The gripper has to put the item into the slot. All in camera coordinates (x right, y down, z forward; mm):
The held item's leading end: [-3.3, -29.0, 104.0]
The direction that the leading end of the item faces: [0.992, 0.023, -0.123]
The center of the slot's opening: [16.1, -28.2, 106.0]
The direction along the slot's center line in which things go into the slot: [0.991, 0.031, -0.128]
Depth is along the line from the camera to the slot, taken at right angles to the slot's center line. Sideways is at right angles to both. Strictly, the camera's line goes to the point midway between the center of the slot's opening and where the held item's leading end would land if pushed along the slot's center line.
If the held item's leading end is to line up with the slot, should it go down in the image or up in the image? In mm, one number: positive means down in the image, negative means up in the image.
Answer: +1.4
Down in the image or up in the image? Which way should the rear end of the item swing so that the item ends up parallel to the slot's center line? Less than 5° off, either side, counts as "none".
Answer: none
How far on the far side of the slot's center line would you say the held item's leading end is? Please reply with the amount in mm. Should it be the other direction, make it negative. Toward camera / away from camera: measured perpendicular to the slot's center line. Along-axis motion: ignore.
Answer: -4.3
